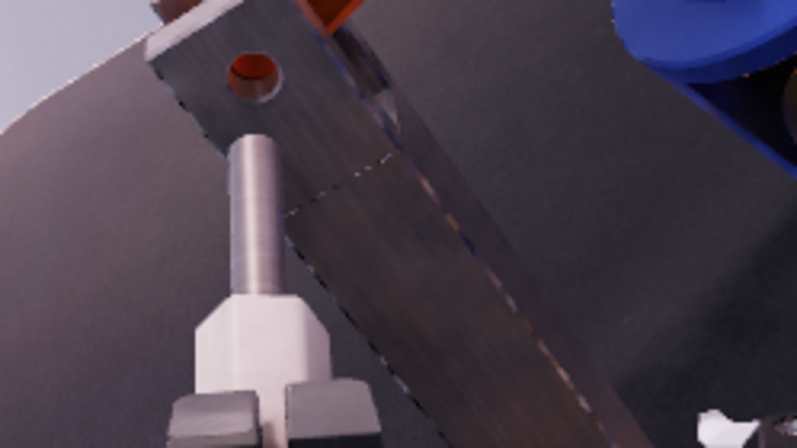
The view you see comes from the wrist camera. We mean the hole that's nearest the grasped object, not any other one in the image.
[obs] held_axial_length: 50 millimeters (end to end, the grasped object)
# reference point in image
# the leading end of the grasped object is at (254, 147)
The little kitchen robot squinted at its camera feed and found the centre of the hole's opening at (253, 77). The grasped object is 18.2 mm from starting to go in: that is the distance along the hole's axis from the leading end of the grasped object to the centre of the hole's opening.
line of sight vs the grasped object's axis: 44 deg
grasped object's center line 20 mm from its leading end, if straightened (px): (257, 240)
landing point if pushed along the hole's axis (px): (252, 76)
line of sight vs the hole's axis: 27 deg
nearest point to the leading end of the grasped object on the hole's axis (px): (255, 148)
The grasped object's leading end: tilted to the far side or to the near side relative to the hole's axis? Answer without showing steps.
near side
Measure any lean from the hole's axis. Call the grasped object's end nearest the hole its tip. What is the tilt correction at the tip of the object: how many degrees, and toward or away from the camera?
14° away from the camera
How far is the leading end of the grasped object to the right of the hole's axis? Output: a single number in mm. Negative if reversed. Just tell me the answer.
-0.1
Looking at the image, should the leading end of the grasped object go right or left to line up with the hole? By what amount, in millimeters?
0.1 mm right
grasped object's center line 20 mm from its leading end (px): (259, 274)
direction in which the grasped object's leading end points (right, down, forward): [0.04, -0.74, 0.67]
